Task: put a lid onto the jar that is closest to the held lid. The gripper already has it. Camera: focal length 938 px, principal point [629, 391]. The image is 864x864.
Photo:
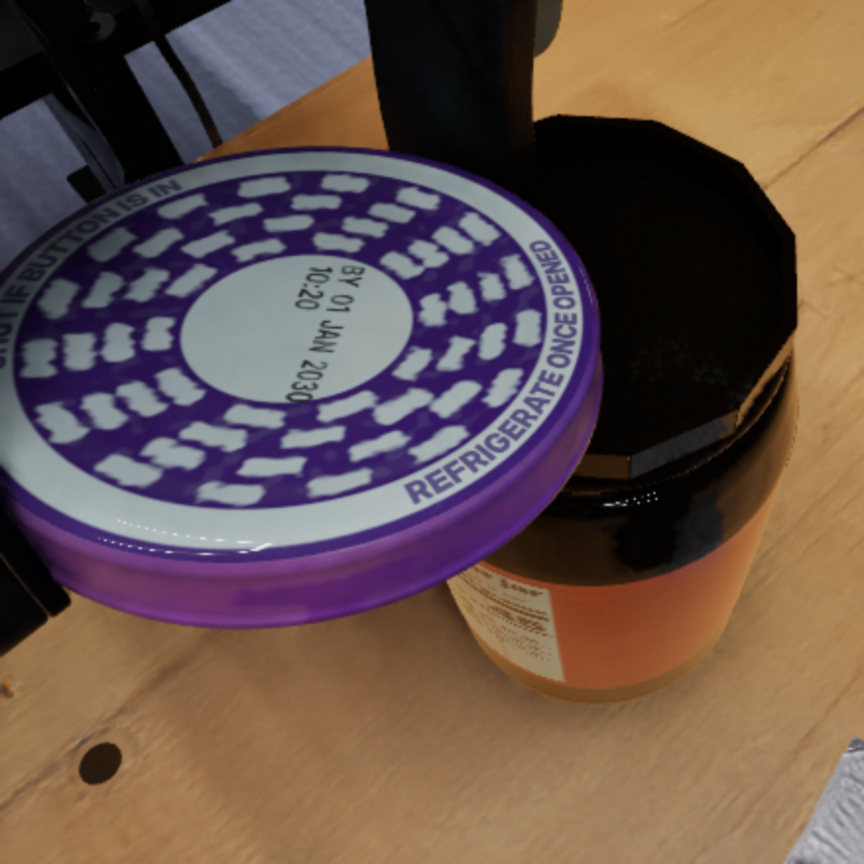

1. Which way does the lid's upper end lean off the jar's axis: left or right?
right
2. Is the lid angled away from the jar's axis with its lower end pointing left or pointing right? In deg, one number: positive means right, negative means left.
-8
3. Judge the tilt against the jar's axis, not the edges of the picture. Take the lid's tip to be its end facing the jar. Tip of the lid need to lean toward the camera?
No
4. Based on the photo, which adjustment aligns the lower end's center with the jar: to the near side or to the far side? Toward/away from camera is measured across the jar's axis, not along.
far side
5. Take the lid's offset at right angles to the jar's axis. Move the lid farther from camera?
Yes
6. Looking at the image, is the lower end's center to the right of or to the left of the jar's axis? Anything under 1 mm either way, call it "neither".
left
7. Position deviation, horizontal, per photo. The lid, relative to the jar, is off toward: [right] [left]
Left
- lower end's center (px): [310, 368]
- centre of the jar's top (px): [587, 265]
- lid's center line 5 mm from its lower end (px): [302, 336]
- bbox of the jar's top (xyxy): [375, 114, 797, 454]
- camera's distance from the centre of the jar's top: 13.4 cm
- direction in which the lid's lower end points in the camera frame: [-0.09, 0.69, 0.72]
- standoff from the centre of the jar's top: 14 mm
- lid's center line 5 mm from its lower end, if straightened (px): [297, 344]
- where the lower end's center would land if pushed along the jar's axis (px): [341, 425]
